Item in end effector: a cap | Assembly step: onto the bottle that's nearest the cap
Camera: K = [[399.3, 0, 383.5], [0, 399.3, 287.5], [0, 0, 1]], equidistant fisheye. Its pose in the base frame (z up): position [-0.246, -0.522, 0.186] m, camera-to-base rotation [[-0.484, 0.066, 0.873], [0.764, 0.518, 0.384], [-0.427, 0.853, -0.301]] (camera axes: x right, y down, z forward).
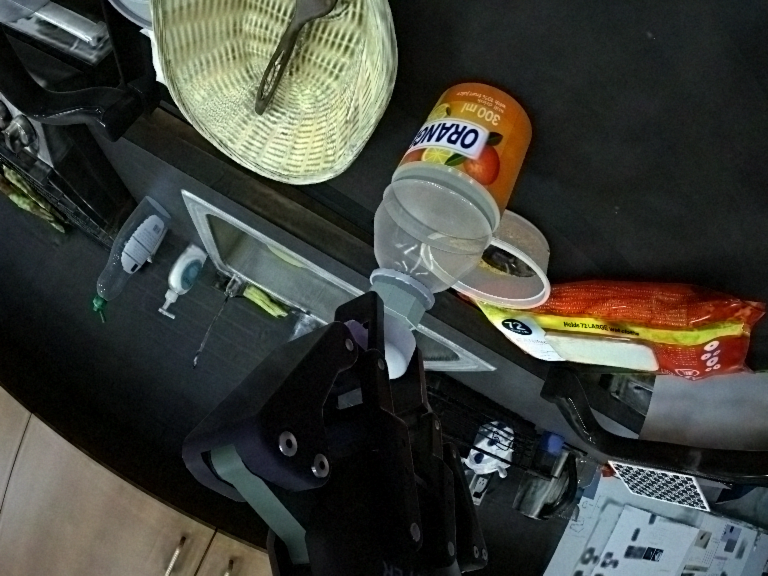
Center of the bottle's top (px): [388, 316]
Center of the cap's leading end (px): [380, 334]
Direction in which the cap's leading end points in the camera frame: [0.35, -0.68, 0.65]
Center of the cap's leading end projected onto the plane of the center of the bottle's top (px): [389, 317]
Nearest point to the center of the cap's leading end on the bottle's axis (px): [379, 334]
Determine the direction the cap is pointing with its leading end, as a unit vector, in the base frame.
[0.35, 0.16, -0.92]
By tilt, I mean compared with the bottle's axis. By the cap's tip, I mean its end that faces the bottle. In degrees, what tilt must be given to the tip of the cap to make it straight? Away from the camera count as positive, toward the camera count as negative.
-23°
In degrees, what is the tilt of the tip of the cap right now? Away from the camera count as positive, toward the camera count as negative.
+23°
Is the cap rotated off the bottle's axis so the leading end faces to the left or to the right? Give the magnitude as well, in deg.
Left, 1 degree
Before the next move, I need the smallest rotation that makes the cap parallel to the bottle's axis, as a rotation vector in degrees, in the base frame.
[-9, 21, 0]
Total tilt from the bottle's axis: 23 degrees
